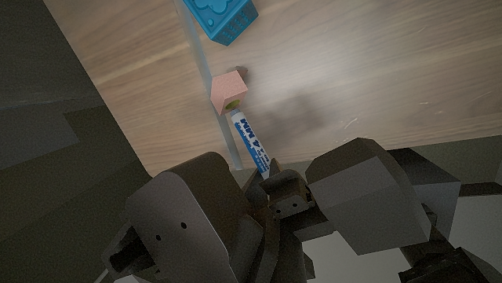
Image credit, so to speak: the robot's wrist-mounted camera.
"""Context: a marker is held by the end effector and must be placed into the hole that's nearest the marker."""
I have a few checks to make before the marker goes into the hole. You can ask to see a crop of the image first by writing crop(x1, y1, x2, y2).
crop(180, 80, 280, 180)
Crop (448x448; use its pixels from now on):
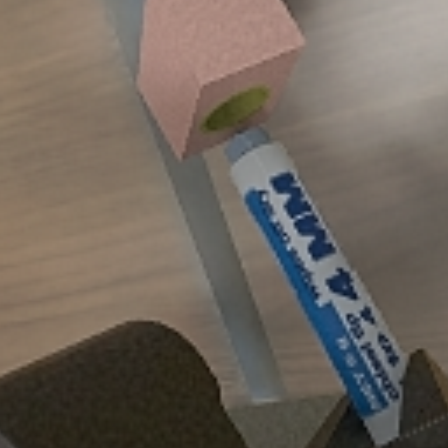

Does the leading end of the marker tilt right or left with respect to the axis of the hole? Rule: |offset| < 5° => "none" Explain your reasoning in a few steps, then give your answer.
Leading end at (239, 130)
50 mm back along its center line: (327, 286)
If it were straight, that would be at (329, 286)
The difference has a component of 2.1 px left
At about 3.7 px/mm, that's 2.1 / 3.7 = 0.6 mm
Its back end leans asin(0.6 / 50) = 1° that way, so its leading end points right
=> none

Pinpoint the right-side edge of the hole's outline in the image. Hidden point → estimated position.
(265, 92)

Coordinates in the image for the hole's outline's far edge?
(241, 119)

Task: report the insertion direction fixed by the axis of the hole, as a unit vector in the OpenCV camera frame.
[-0.50, -0.86, 0.07]

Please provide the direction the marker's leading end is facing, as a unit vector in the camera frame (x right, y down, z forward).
[-0.49, -0.86, 0.15]

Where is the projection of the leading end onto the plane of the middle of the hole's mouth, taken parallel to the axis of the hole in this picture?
(236, 125)
